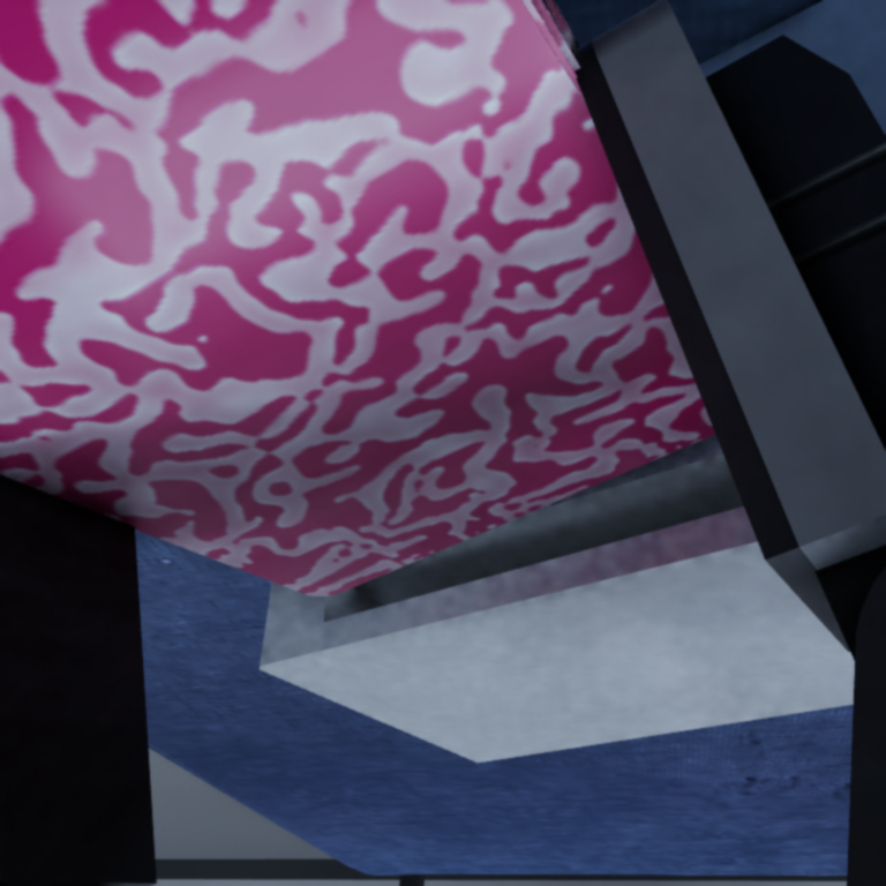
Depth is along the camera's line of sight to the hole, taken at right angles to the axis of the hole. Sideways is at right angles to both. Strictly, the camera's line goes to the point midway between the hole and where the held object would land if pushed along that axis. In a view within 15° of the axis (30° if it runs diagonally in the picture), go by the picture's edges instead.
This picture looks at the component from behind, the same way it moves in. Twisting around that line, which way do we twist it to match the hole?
Clockwise.
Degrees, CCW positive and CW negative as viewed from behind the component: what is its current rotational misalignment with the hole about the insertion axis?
10°
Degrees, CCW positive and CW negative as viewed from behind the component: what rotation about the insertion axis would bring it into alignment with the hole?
-10°
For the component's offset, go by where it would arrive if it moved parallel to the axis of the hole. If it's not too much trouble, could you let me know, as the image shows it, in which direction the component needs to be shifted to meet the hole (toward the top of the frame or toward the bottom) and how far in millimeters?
Toward the bottom of the frame, 5.4 mm
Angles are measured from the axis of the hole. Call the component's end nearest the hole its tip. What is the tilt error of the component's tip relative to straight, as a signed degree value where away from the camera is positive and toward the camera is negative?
+12°
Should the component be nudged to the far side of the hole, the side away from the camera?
Yes
